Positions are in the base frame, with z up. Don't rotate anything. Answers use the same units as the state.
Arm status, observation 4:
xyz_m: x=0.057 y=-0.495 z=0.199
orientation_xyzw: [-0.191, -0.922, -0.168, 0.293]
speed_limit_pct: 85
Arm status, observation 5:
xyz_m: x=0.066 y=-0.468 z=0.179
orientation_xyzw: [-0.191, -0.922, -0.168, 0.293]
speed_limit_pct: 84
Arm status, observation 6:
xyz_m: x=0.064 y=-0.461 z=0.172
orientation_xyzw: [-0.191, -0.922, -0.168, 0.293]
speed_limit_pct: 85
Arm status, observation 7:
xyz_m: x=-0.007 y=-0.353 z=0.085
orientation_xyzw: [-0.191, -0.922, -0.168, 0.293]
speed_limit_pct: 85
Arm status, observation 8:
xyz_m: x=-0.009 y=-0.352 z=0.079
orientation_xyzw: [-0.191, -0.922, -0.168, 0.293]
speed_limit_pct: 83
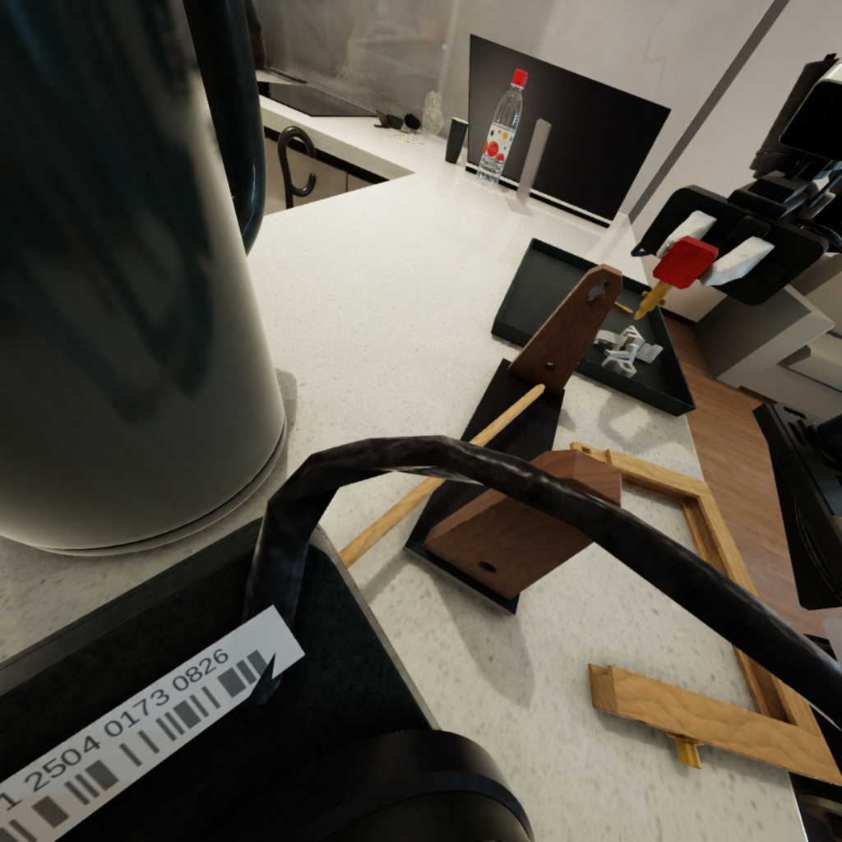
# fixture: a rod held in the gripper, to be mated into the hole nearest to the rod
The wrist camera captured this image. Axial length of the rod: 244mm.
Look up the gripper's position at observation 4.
x=0.057 y=-0.495 z=0.199
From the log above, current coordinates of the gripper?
x=-0.009 y=-0.352 z=0.079
